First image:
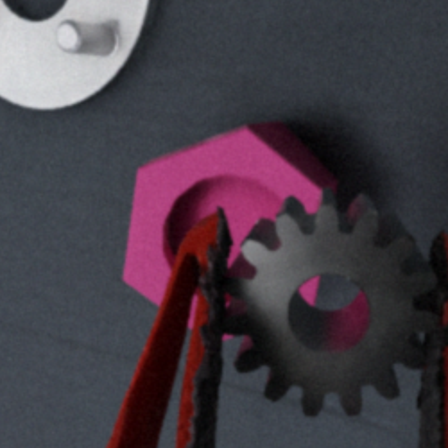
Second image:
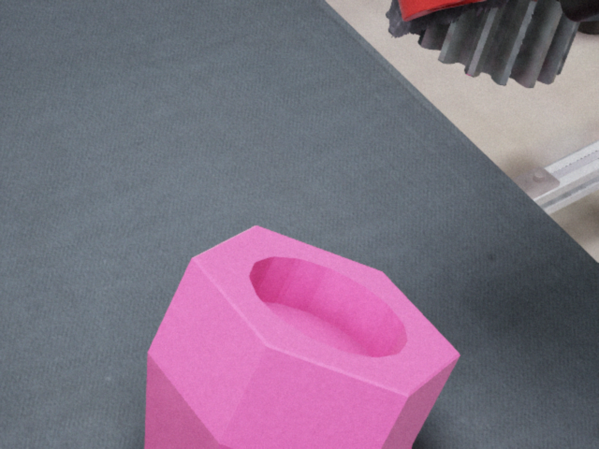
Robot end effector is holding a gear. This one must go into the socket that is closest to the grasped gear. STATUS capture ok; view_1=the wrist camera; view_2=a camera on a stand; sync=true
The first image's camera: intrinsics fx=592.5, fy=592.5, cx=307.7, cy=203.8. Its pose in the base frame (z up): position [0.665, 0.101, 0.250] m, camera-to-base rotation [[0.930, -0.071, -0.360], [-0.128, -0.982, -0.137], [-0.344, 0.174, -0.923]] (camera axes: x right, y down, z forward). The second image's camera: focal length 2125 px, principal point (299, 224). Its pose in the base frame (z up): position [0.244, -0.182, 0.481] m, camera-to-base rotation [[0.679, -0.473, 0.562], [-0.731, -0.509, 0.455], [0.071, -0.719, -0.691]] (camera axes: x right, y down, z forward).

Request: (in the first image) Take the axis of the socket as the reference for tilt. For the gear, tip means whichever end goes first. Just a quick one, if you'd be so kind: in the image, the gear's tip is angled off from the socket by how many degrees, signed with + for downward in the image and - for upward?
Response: +2°
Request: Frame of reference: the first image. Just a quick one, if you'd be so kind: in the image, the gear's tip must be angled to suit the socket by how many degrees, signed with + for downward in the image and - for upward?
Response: -2°
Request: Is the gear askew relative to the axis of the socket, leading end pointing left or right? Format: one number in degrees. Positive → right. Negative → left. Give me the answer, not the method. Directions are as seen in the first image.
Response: 9
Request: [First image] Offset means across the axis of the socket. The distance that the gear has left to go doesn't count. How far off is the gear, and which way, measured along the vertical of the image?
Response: 8.1 mm toward the top
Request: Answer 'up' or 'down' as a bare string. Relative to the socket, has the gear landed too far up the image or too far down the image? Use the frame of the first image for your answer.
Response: up
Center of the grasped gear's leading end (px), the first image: (329, 278)
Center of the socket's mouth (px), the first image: (229, 239)
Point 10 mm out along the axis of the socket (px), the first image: (229, 246)
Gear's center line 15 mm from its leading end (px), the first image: (329, 297)
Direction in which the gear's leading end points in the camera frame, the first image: [0.03, -0.14, 0.99]
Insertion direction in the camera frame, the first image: [-0.12, -0.17, 0.98]
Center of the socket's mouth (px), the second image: (329, 305)
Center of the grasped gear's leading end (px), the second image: (484, 48)
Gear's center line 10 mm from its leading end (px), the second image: (496, 15)
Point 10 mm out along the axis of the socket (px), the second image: (344, 275)
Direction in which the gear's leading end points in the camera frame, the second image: [-0.28, 0.83, 0.48]
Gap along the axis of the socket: 77.0 mm
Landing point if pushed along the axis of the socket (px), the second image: (365, 284)
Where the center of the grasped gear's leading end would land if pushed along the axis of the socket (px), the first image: (296, 215)
